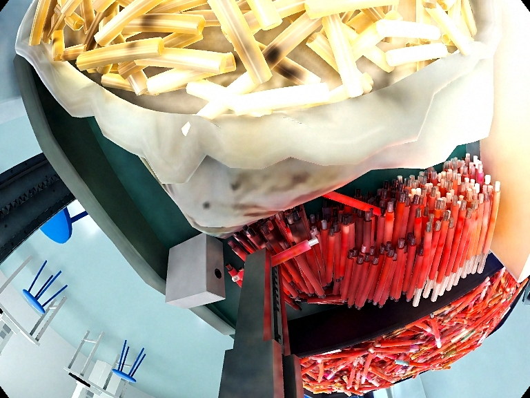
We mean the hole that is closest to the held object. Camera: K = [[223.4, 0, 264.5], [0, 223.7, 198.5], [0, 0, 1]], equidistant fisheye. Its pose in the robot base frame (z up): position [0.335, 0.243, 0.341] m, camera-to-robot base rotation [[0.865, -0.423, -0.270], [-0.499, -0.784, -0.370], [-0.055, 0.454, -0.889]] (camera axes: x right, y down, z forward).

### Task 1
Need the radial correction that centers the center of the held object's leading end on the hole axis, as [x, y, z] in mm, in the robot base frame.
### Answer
[0.0, 1.9, -7.5]
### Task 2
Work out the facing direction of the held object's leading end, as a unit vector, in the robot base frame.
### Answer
[-1.00, -0.01, 0.10]
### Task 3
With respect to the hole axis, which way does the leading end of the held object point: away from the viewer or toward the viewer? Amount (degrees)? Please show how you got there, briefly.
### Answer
If it were straight, the held object would be seen about 59° from end-on
It's seen about 63° from end-on
Its tail end leans 63 - 59 = 4° away from the viewer, so its leading end points toward the viewer
Final answer: 4 degrees toward
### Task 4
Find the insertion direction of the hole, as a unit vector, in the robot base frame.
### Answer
[-1.00, 0.00, 0.00]
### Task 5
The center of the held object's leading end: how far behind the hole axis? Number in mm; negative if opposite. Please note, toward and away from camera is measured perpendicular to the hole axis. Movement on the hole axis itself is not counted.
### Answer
-4.7
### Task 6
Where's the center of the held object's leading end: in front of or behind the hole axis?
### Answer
In front
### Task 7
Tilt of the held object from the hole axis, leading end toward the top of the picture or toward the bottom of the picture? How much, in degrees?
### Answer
4 degrees down
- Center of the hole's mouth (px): [218, 273]
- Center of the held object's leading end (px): [232, 279]
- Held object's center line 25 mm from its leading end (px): [271, 262]
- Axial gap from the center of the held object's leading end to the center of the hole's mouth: 11.3 mm
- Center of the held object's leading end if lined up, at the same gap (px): [233, 268]
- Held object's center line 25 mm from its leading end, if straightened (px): [272, 265]
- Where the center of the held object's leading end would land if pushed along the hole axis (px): [217, 284]
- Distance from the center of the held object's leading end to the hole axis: 7.7 mm
